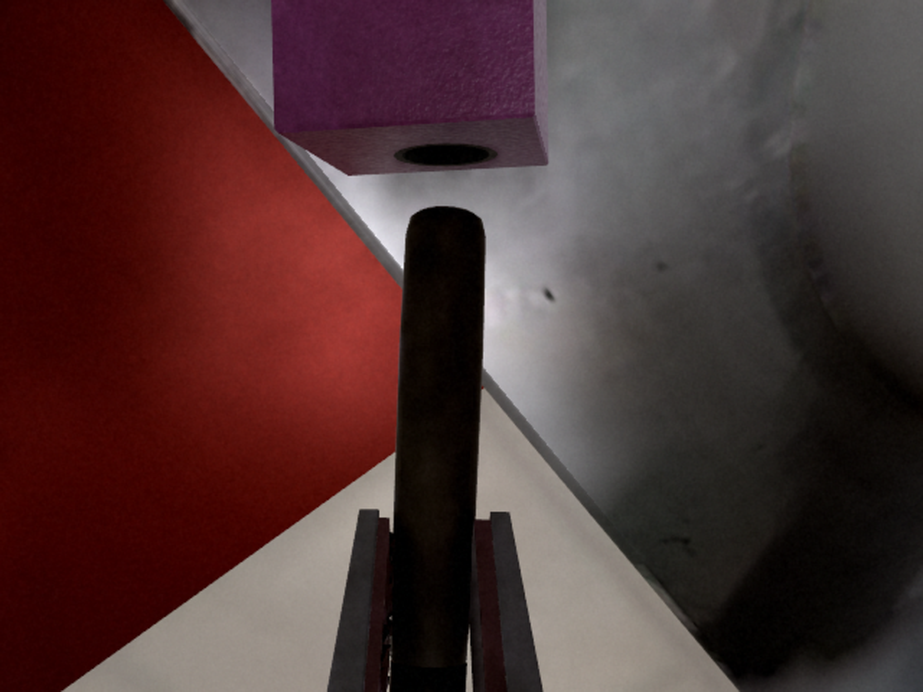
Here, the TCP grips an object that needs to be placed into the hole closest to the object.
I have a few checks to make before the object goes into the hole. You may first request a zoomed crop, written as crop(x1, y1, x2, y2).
crop(240, 30, 730, 520)
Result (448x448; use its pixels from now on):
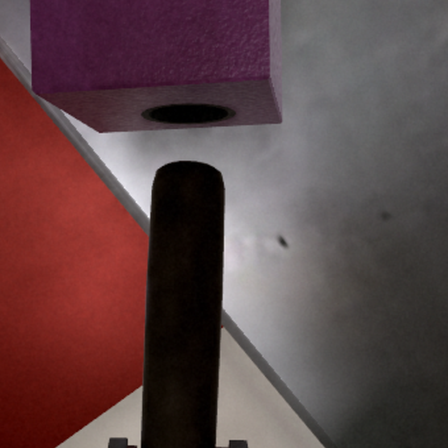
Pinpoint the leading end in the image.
[189, 170]
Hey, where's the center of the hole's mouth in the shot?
[188, 114]
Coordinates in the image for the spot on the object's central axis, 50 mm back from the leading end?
[179, 401]
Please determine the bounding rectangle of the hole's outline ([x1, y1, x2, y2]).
[148, 105, 228, 122]
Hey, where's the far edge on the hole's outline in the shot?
[188, 122]
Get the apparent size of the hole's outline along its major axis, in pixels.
80 px
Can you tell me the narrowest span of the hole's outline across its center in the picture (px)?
18 px
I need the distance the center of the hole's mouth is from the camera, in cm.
15.7 cm
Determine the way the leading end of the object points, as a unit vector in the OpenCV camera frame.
[0.03, -0.98, 0.17]
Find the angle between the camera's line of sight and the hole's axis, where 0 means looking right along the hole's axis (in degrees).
78°
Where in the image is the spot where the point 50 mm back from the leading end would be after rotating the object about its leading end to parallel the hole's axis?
[193, 397]
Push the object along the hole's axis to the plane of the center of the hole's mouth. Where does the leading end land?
[188, 117]
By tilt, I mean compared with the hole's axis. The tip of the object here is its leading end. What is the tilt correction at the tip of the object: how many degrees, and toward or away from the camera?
11° toward the camera
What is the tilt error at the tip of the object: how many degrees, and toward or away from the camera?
11° away from the camera
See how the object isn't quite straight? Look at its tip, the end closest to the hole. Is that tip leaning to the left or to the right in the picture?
Right
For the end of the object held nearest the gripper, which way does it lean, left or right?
left
